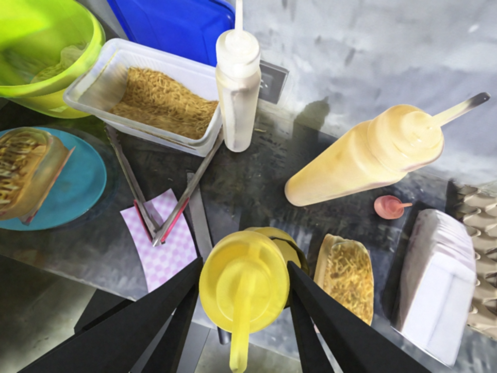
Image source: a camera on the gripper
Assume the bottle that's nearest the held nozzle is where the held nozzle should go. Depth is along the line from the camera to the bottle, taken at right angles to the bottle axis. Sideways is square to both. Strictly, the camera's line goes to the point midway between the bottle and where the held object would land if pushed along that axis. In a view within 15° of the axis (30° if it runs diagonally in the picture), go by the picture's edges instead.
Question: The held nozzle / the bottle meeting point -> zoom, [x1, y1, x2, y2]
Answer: [110, 153, 330, 373]
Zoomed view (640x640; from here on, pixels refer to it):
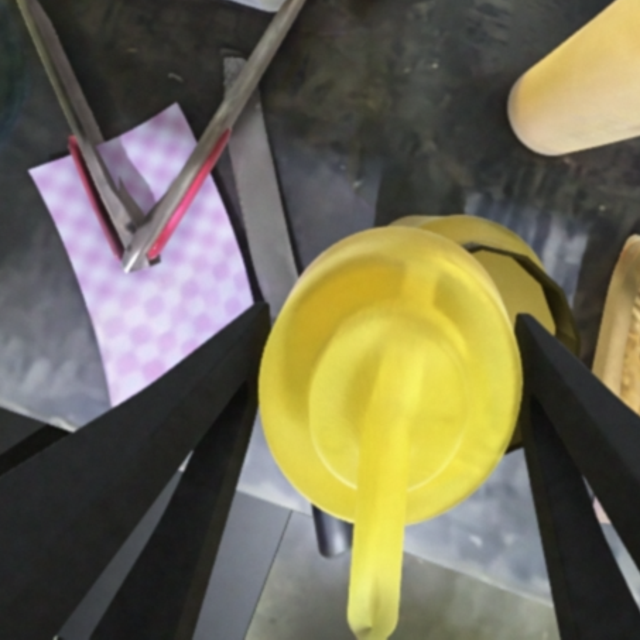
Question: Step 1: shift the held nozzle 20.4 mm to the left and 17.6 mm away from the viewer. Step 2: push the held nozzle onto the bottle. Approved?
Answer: Not yet. That move goes the wrong way. Swing the held nozzle's tail end 12° to the right and 10° toward the viewer, pivoting on its leading end. Shift the held nozzle 20.4 mm to the right and 17.6 mm away from the viewer. Then slide it straight on.
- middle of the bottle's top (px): (490, 345)
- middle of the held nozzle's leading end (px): (392, 344)
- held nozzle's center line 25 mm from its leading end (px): (387, 425)
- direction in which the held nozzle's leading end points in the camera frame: [0.02, 0.00, 1.00]
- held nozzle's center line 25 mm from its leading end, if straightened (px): (400, 385)
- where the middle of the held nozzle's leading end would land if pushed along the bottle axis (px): (390, 329)
